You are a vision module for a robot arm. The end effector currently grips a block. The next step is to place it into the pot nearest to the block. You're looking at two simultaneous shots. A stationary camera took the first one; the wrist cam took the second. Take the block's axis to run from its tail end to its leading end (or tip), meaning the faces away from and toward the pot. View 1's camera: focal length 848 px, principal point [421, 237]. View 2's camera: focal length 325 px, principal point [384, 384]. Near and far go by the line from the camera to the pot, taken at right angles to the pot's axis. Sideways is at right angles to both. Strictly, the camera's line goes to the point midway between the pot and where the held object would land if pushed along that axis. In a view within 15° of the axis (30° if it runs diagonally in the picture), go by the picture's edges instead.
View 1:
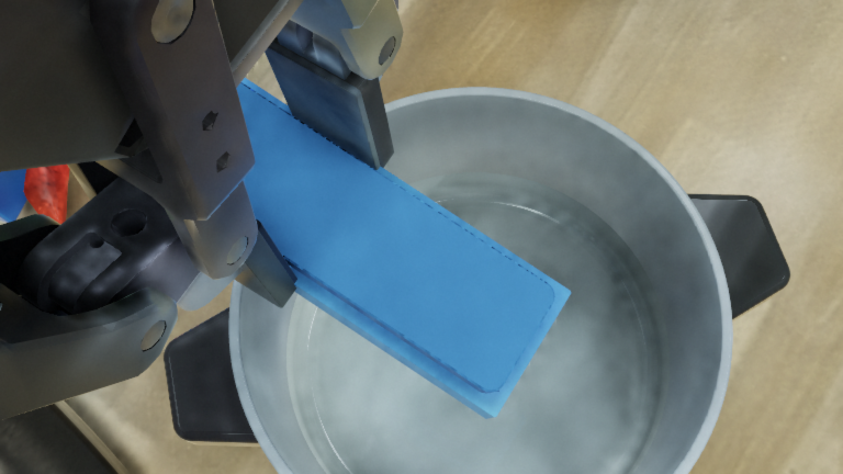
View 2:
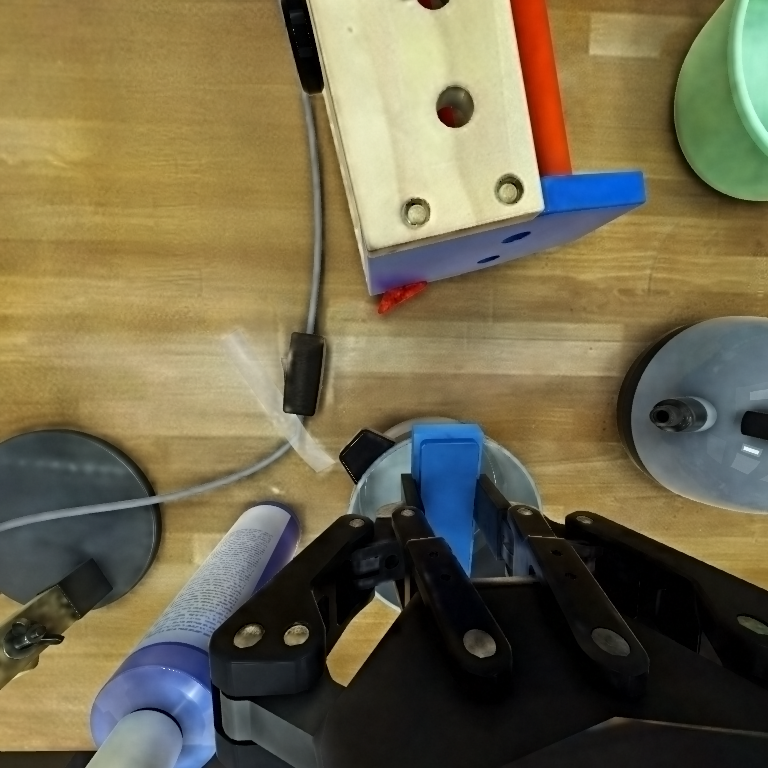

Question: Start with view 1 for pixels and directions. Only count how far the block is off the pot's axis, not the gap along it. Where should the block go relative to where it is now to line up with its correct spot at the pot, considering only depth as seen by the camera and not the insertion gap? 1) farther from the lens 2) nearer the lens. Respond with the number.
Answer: 2
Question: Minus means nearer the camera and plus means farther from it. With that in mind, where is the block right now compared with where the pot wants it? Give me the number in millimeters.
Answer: +13.7 mm
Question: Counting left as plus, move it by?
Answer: -27.1 mm
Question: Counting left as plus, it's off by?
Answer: 27.1 mm
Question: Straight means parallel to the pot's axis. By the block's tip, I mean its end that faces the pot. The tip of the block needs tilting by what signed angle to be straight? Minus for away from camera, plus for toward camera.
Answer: +8.1°
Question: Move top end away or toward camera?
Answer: away
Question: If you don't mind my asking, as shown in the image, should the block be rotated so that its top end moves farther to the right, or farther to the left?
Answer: Its top end should move 8.1° farther to the left.
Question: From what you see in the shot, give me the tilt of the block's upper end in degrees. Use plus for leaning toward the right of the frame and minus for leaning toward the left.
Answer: 8.1°
